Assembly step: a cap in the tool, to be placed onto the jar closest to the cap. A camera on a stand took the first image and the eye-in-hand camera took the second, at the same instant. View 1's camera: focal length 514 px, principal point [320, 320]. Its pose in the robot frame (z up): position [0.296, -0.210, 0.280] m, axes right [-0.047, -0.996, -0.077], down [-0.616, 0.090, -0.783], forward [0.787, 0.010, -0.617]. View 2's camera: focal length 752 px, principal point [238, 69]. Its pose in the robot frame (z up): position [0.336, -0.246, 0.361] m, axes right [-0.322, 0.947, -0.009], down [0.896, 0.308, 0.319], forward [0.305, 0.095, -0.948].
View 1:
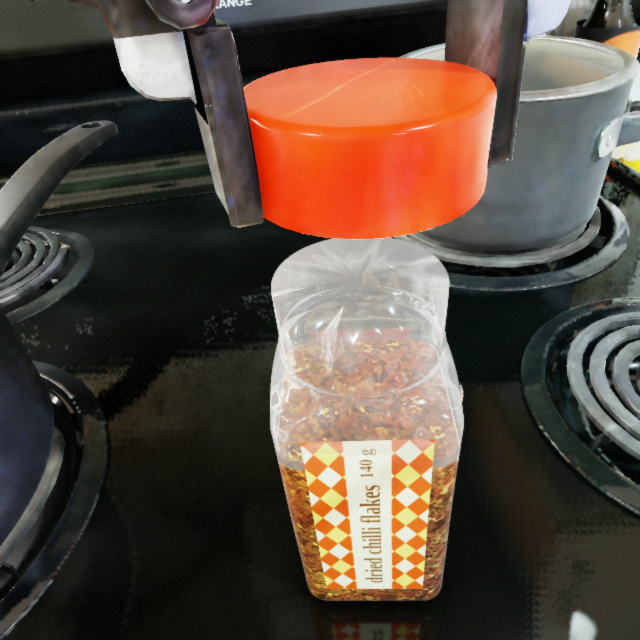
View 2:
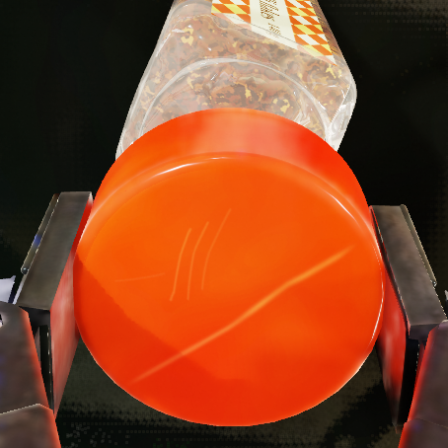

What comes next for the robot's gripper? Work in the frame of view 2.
Shift the cap 5 mm away from the camera. Then slide it straight on.
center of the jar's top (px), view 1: [358, 278]
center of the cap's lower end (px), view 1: [364, 182]
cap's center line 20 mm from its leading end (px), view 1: [362, 94]
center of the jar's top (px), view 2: [232, 188]
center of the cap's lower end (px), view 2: [230, 237]
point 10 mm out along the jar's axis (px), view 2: [232, 209]
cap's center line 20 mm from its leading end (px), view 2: [227, 296]
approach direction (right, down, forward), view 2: [0.01, -0.32, 0.95]
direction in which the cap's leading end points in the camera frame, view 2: [0.01, -0.31, 0.95]
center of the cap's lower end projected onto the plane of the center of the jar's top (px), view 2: [232, 169]
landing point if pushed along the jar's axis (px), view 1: [366, 287]
